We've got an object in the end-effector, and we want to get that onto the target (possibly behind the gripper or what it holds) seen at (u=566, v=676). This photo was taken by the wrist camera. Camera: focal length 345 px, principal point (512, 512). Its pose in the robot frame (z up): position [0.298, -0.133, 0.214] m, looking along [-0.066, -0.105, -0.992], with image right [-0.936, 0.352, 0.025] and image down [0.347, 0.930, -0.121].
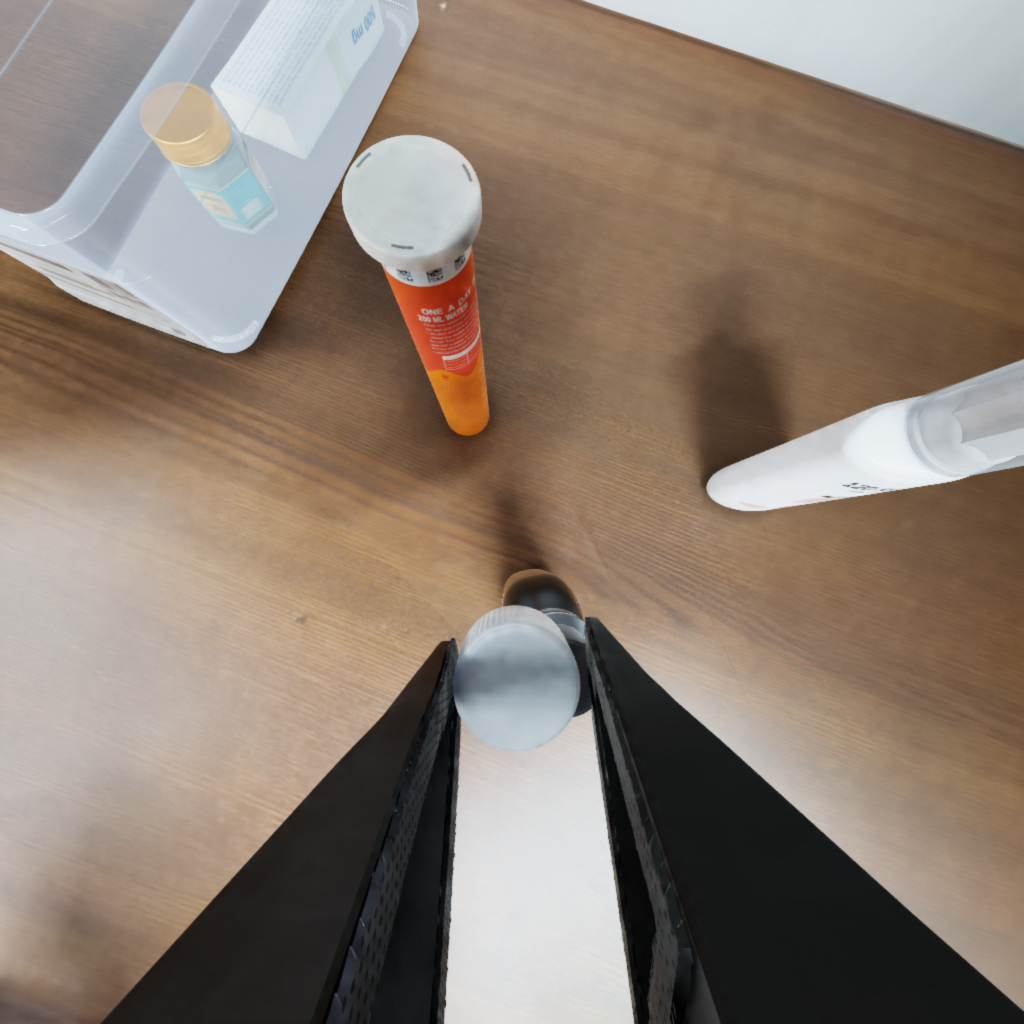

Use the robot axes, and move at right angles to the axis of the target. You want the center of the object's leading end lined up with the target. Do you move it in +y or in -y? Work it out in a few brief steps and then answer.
Move right ≈ 12.3 mm, along [-1.00, 0.03, 0.00]
Move away from the camera ≈ 9.8 mm, along [0.03, 1.00, 0.00]
y: 12.3 × 0.03 + 9.8 × 1.0 = 10.2 mm
So: +y
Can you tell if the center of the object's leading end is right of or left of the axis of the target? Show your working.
Leading end at (514, 660), target at (566, 676)
Gap along the axis ≈ 3.2 mm
Pushed straight on, it lands at (514, 656)
Its miss has a component of 43.5 px left
Scale that way ≈ 3.54 px/mm
Offset = 43.5 / 3.54 = 12.3 mm
So: Left
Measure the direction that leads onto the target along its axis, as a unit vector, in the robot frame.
[0.00, 0.00, -1.00]
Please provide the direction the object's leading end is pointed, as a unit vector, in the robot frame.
[-0.03, -0.07, -1.00]
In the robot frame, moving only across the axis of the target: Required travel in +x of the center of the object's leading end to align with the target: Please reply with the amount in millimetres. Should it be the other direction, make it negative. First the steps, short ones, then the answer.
Move right ≈ 12.3 mm, along [-1.00, 0.03, 0.00]
Move away from the camera ≈ 9.8 mm, along [0.03, 1.00, 0.00]
x: 12.3 × -1.0 + 9.8 × 0.03 = -12.0 mm
So: -12.0
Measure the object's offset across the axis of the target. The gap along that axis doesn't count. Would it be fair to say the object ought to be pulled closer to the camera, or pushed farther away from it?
pushed
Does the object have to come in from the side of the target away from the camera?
No
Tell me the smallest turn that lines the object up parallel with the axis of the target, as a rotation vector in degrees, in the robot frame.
[4, -2, 0]
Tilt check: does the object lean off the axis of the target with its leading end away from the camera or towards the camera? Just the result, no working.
Towards
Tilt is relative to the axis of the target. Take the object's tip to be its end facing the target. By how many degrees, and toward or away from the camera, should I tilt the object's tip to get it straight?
4 degrees, away from the camera.
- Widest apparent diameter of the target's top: 82 px
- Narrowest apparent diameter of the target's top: 77 px
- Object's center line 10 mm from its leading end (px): (516, 676)
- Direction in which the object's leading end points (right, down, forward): [-0.02, 0.04, 1.00]
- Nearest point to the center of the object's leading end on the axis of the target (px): (568, 680)
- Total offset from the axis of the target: 15.7 mm
